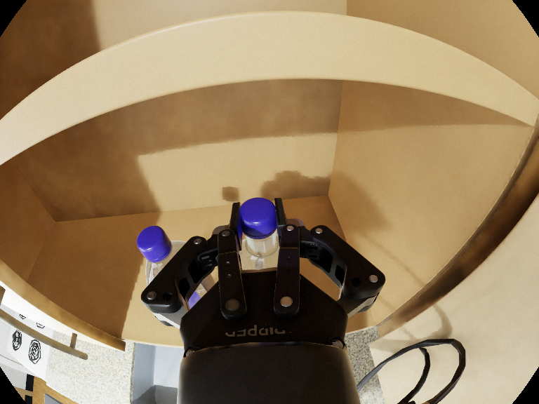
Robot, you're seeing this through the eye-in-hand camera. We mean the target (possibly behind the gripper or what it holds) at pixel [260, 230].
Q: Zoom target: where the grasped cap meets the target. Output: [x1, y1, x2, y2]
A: [220, 180, 320, 280]
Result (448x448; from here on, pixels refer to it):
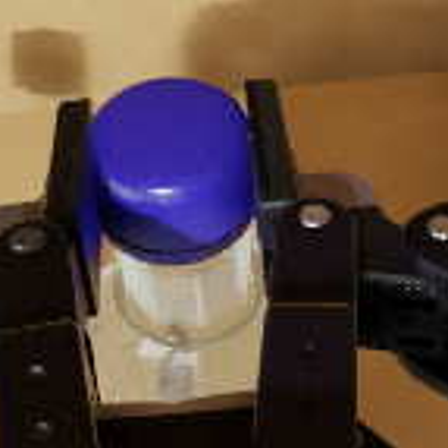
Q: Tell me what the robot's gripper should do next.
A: Shift the grasped cap 5 mm to the near side. Then push it straight on.
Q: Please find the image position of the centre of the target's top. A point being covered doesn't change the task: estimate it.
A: (182, 225)
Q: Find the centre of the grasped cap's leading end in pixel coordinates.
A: (176, 201)
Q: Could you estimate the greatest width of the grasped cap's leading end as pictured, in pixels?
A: 162 px
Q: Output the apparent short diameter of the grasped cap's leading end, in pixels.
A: 122 px
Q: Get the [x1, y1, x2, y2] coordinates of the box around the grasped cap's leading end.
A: [96, 142, 257, 266]
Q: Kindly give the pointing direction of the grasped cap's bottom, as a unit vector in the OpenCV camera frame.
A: [0.05, 0.73, 0.68]
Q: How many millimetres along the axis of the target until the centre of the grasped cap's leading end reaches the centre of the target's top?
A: 2 mm
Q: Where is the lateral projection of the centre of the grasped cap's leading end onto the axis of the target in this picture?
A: (181, 219)
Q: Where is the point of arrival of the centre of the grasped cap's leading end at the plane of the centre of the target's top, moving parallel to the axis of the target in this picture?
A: (177, 207)
